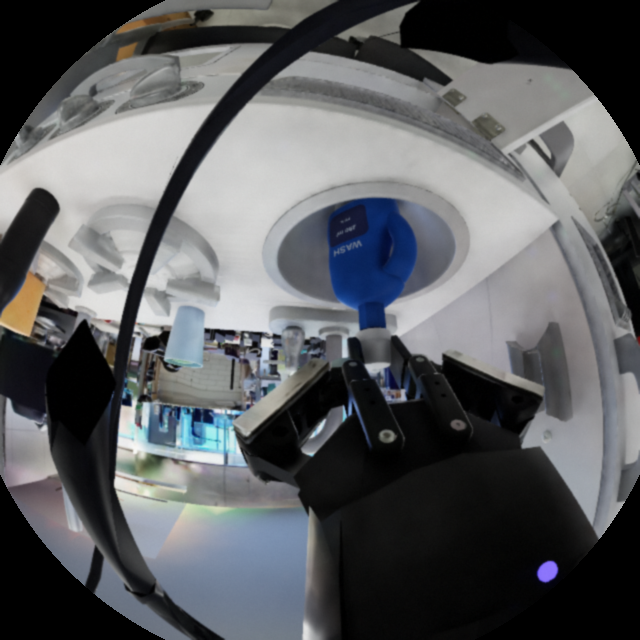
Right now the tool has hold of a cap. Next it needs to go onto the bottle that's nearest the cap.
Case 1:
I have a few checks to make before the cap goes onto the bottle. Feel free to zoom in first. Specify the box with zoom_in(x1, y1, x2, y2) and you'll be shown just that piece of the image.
zoom_in(310, 300, 410, 400)
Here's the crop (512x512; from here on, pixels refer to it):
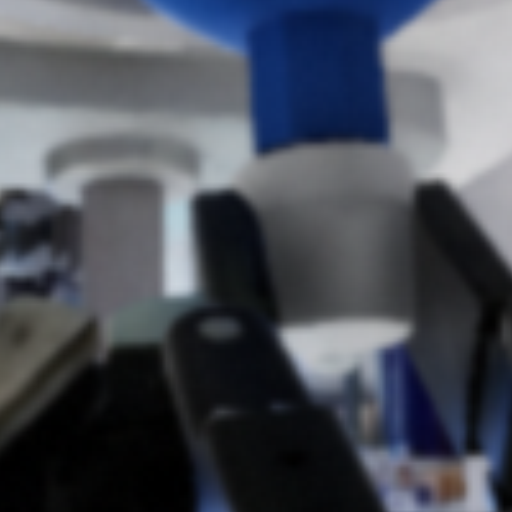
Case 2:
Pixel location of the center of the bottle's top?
(323, 157)
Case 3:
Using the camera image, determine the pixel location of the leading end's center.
(321, 175)
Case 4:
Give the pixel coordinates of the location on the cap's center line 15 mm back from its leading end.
(330, 281)
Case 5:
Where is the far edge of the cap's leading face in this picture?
(324, 205)
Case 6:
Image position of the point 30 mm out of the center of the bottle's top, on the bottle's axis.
(337, 372)
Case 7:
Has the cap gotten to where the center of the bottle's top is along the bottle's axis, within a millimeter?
No
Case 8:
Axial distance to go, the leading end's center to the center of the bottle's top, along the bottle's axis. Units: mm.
3.3 mm
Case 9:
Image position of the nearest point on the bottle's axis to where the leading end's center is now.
(324, 180)
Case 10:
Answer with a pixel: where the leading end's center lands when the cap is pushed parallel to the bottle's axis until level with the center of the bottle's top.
(319, 152)
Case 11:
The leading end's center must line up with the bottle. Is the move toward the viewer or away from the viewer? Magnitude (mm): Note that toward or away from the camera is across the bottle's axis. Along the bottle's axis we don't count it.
Unclear from this view: probably between 1.0 mm away and 11.0 mm away. A closer look or another angle would help.
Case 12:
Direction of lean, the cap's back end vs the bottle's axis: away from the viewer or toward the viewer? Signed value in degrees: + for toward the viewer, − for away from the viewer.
2.3
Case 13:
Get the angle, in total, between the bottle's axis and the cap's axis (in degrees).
2.4
